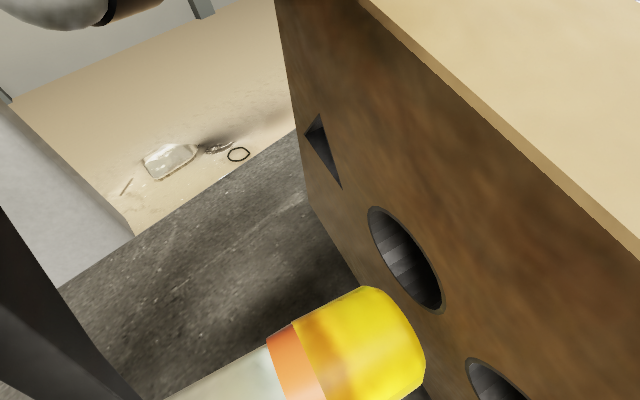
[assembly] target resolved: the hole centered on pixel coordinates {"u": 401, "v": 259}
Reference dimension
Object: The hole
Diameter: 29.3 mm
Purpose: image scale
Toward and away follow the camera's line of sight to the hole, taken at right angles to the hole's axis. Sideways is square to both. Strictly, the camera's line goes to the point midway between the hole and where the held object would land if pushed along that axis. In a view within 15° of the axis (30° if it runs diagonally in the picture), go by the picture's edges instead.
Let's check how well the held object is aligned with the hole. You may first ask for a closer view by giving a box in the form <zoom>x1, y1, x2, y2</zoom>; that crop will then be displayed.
<zoom>290, 100, 590, 400</zoom>
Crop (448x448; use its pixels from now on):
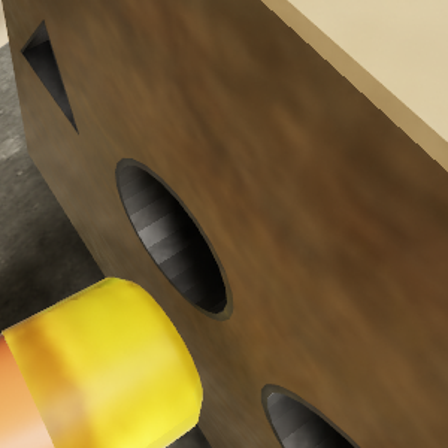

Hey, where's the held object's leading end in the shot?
(158, 339)

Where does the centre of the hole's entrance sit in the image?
(166, 237)

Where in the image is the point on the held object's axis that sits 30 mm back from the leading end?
(13, 427)

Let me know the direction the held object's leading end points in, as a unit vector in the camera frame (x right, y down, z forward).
[0.89, -0.39, 0.26]

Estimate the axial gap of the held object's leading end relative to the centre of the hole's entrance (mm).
8.9 mm

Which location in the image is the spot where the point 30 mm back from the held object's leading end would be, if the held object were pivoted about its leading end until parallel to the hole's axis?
(17, 432)

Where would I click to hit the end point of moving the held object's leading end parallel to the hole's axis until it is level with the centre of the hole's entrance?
(196, 314)

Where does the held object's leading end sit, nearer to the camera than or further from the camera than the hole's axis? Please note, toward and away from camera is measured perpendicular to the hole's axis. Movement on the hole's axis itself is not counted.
further

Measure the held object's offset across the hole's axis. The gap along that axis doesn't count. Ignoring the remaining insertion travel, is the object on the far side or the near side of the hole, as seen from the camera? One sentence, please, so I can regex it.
It is on the far side.

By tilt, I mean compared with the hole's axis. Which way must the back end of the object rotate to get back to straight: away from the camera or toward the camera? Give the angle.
Away from the camera, 5°

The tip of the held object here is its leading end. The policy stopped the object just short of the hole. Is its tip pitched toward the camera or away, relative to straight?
Its tip is pitched away from the camera.

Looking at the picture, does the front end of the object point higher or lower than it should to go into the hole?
lower

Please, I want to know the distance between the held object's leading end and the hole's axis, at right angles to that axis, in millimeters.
18.1 mm
